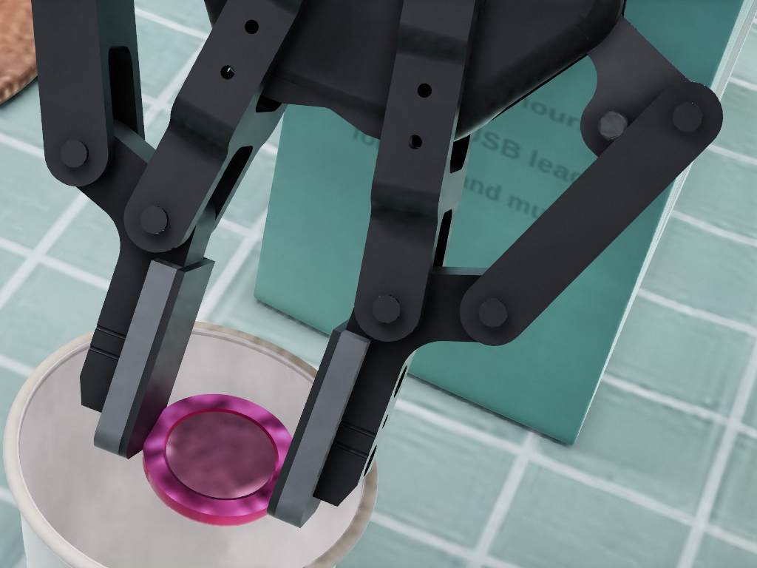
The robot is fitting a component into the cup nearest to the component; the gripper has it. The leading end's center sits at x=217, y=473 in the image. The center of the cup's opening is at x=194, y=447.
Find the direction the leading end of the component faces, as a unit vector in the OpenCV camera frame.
[-0.18, 0.70, 0.69]

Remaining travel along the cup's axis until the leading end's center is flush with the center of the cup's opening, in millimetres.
2 mm

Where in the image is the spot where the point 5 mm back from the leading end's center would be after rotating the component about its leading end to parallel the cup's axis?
x=220, y=456

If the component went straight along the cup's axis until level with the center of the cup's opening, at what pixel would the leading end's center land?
x=216, y=479

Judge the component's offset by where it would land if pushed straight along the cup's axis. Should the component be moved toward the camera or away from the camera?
away from the camera

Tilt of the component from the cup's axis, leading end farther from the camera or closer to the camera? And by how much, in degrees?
Farther, 1.0°
